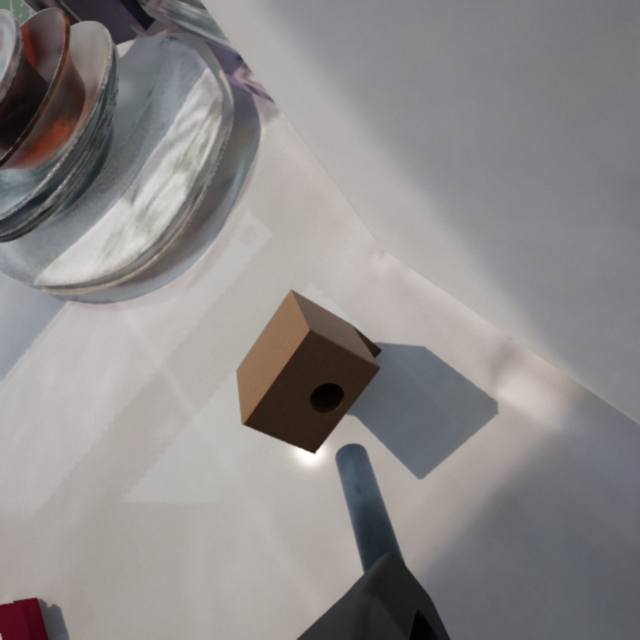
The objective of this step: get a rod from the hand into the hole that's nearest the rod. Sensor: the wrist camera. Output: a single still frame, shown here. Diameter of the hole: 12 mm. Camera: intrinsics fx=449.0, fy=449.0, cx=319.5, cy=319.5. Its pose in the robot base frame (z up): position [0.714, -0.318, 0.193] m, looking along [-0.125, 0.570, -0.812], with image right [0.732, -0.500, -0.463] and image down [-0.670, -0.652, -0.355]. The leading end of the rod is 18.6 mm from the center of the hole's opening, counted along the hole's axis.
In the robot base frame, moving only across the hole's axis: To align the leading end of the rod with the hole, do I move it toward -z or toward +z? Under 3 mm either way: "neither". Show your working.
Move to the right ≈ -0.1 mm, along [0.93, -0.18, -0.33]
Move further from the camera ≈ -9.1 mm, along [-0.38, -0.44, -0.81]
z: -0.1 × -0.33 + -9.1 × -0.81 = 7.4 mm
Final answer: +z

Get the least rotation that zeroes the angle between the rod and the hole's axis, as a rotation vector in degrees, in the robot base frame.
[-2, 3, 5]

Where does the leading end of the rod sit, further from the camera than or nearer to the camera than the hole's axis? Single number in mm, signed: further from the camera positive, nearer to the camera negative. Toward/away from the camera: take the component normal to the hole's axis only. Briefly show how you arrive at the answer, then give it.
Leading end at (350, 453), hole at (327, 398)
Gap along the axis ≈ 18.6 mm
Pushed straight in, it lands at (335, 418)
Its miss has a component of 21.3 px further from the camera
Scale that way ≈ 2.34 px/mm
Offset = 21.3 / 2.34 = 9.1 mm
Final answer: 9.1

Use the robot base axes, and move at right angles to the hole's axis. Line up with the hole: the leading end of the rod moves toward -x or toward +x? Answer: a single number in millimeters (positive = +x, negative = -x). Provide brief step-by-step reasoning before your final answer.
Move to the right ≈ -0.1 mm, along [0.93, -0.18, -0.33]
Move further from the camera ≈ -9.1 mm, along [-0.38, -0.44, -0.81]
x: -0.1 × 0.93 + -9.1 × -0.38 = 3.4 mm
Final answer: 3.4

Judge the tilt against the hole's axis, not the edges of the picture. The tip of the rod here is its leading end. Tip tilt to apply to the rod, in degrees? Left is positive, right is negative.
+5°

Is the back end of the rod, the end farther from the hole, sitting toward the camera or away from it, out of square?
Away from it

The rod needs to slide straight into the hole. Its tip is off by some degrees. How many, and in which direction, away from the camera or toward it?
4 degrees, toward the camera.

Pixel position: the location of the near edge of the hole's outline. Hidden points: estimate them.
(321, 384)

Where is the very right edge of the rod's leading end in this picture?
(365, 448)

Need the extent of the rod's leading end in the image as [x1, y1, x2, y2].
[334, 441, 366, 465]

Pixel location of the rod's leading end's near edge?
(345, 442)

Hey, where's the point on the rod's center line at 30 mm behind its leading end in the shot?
(376, 541)

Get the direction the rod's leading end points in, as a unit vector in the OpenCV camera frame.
[-0.16, -0.49, 0.85]

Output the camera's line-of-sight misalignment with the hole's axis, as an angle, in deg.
37°

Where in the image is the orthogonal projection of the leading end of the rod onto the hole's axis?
(341, 432)
